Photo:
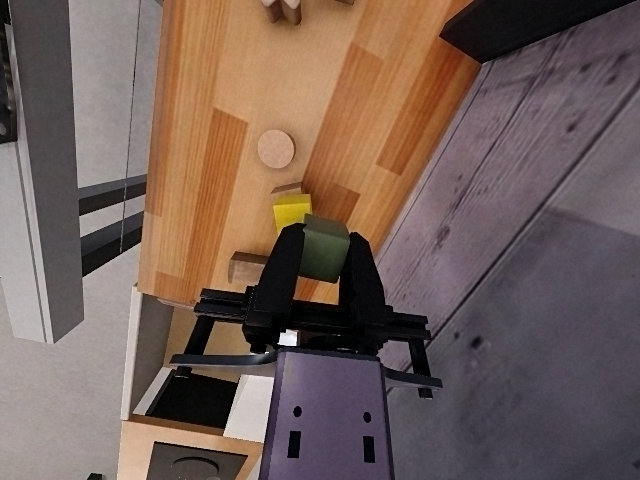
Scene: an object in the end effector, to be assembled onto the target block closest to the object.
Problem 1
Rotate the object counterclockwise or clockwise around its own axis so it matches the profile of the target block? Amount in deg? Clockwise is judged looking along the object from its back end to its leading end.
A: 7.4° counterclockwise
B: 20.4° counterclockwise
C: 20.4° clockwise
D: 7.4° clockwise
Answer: B
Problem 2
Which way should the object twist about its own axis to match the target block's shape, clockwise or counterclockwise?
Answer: counterclockwise
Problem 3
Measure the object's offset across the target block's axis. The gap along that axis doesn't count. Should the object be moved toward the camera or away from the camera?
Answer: away from the camera
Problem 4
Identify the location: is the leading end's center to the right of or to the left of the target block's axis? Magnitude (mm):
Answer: right, 18.4 mm
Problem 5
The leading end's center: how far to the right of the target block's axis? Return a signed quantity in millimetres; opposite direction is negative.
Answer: 18.4
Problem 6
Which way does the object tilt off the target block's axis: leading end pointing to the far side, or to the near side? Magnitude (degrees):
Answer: far side, 0.3°
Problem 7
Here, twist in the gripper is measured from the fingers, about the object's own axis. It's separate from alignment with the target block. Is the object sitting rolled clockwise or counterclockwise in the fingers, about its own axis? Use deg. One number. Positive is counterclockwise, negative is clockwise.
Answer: -5.7
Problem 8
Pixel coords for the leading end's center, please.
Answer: [319, 237]
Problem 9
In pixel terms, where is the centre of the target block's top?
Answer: [293, 222]
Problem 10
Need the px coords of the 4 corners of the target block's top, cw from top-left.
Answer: [272, 205], [310, 202], [313, 237], [278, 240]
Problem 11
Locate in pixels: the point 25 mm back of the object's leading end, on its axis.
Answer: [320, 256]
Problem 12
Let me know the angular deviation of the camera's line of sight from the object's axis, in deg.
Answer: 24.1°
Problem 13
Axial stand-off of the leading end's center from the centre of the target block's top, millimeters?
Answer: 30.7 mm
